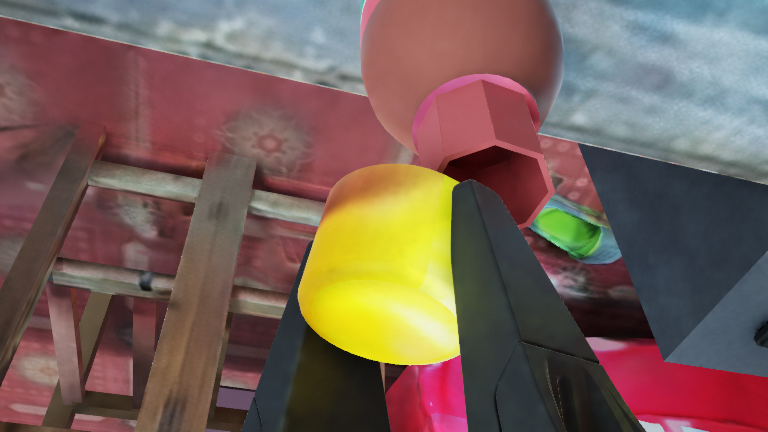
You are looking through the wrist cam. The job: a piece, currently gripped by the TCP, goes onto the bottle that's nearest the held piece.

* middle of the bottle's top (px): (489, 193)
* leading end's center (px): (408, 215)
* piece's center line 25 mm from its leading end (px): (386, 317)
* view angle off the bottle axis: 42°
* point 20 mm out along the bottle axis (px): (503, 260)
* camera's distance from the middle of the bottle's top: 14.7 cm
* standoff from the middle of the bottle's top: 7.5 mm
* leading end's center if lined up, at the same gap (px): (494, 216)
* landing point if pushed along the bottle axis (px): (406, 191)
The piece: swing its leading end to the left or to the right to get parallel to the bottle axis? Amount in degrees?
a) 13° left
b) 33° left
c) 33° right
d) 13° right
a
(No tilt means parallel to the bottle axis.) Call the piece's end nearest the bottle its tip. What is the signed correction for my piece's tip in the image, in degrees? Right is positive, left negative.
-13°
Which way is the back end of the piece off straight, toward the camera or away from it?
Away from the camera, by 6°.
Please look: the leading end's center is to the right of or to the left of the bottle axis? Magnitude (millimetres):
left, 17.5 mm
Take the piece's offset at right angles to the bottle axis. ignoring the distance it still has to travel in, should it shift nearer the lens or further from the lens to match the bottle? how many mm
further from the lens, 3.9 mm
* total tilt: 14°
